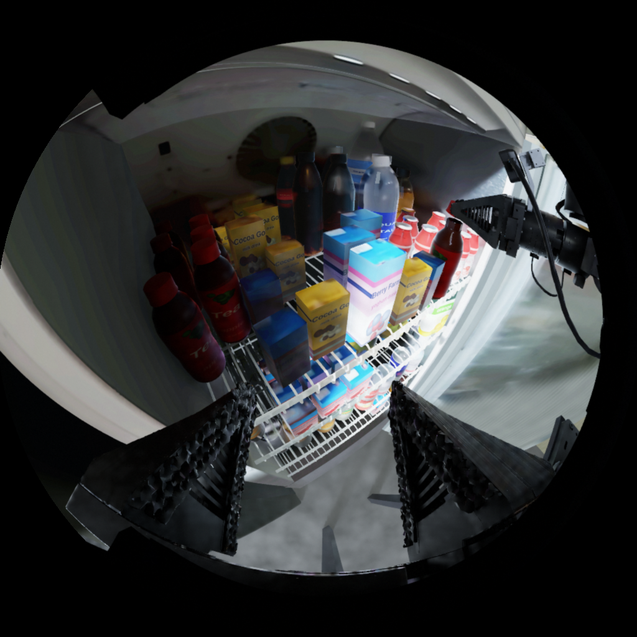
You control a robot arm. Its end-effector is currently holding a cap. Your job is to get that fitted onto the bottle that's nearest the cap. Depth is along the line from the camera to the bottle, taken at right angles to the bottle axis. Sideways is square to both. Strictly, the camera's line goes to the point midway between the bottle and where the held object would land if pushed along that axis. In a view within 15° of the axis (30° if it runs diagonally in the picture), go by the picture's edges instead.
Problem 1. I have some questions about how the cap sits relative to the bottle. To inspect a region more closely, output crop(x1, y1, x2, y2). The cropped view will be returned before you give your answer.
crop(400, 160, 500, 260)
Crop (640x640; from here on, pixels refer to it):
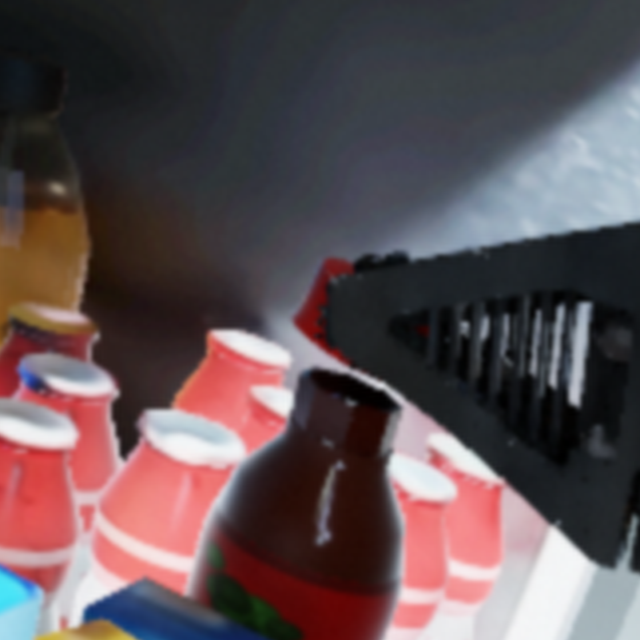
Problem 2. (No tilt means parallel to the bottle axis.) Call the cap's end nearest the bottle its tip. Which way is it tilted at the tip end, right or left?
left
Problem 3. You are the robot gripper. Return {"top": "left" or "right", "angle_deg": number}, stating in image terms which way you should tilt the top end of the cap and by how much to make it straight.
{"top": "left", "angle_deg": 10}
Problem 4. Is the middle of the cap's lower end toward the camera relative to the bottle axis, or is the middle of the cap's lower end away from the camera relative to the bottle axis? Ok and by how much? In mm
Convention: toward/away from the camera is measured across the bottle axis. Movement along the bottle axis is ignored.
Can't tell exactly from this view: probably between 8.0 mm toward and 7.0 mm away. A closer look or another angle would help.
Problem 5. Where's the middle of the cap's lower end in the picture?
(352, 348)
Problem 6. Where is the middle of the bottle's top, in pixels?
(351, 388)
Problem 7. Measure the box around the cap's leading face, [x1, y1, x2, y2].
[291, 312, 411, 387]
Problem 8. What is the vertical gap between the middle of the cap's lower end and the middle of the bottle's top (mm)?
8.2 mm
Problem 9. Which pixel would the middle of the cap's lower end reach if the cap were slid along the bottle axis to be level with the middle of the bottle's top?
(343, 381)
